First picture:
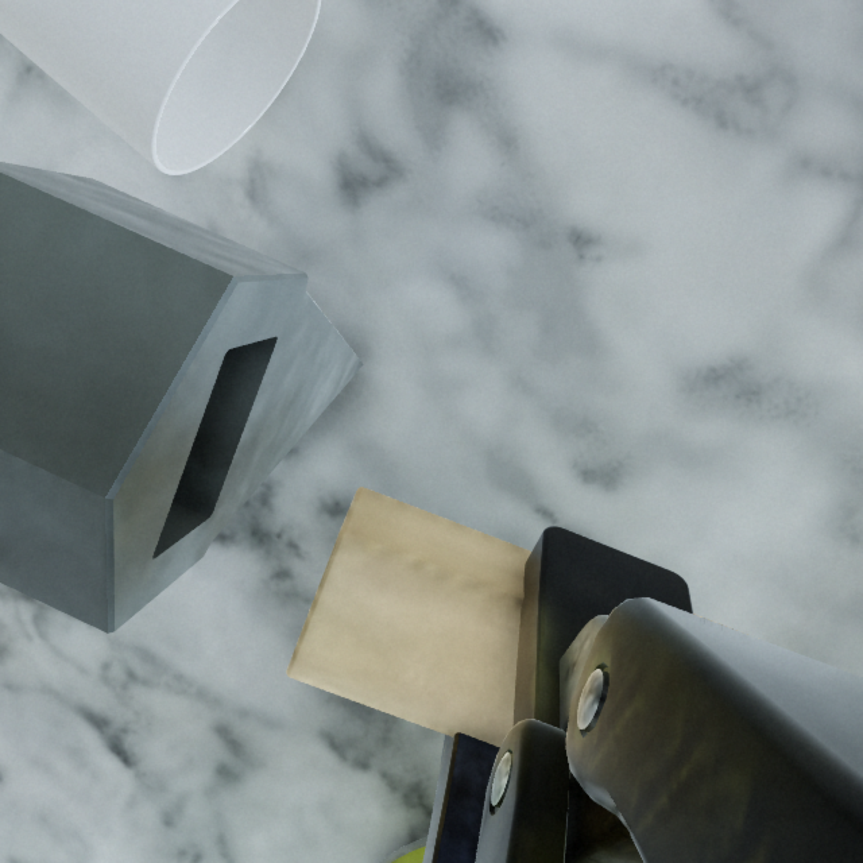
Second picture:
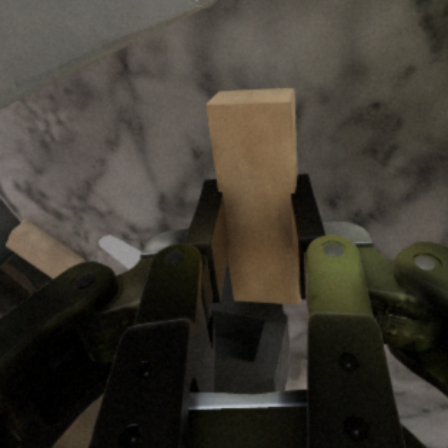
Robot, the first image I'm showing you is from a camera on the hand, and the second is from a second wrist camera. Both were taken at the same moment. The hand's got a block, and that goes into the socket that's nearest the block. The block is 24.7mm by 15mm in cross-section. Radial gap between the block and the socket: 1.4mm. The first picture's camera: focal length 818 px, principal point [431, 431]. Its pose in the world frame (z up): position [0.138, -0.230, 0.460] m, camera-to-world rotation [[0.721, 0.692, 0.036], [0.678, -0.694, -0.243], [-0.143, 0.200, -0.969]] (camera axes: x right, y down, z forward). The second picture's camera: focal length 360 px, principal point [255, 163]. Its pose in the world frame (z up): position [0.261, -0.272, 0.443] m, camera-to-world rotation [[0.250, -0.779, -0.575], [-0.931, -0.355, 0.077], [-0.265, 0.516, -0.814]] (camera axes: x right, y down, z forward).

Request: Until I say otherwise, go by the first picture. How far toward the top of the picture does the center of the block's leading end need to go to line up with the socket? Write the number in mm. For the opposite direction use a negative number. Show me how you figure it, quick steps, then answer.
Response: Leading end at [322, 578], socket at [218, 442]
Gap along the axis ≈ 17.5 mm
Pushed straight in, it lands at [211, 526]
Its miss has a component of 79.0 px toward the bottom of the picture
Scale that way ≈ 7.6 px/mm
Offset = 79.0 / 7.6 = 10.4 mm
Answer: 10.4

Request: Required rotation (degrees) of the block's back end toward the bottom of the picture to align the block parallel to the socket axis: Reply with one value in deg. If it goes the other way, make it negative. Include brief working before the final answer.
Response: Leading end at [322, 578]
20 mm back along its center line: [453, 627]
If it were straight, that would be at [451, 638]
The difference has a component of 10.0 px toward the top of the picture
At about 7.24 px/mm, that's 10.0 / 7.24 = 1.4 mm
Its back end leans asin(1.4 / 20) = 4° that way, so its leading end points toward the bottom of the picture
Answer: 4

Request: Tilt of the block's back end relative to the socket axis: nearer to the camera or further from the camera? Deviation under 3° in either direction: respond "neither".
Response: Further

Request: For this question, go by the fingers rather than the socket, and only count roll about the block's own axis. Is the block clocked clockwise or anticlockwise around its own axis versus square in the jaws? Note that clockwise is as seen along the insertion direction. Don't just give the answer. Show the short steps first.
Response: Across its leading end, its midline runs from [296, 646] to [350, 505]
Square in the fingers, that would run from [299, 638] to [347, 512]
So it's rolled about 8° clockwise
Answer: Clockwise

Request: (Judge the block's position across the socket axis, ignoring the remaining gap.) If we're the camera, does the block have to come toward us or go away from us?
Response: toward us

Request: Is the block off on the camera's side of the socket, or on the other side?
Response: the other side

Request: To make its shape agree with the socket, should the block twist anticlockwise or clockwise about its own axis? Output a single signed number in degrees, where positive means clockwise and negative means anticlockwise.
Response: 7

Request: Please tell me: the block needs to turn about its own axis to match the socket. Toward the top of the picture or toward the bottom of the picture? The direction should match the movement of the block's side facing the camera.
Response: Up
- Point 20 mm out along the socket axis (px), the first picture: [363, 509]
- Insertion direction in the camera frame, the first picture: [-0.91, -0.41, 0.05]
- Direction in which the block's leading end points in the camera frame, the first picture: [-0.93, -0.36, -0.05]
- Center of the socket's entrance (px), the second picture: [226, 333]
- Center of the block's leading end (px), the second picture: [269, 288]
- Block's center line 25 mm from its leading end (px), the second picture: [264, 235]
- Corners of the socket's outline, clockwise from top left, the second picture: [203, 308], [265, 320], [253, 362], [185, 347]
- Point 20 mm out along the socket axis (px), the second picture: [219, 300]
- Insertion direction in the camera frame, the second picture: [0.09, 0.85, 0.51]
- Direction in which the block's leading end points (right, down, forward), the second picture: [0.08, 0.91, 0.41]
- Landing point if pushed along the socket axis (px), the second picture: [271, 317]
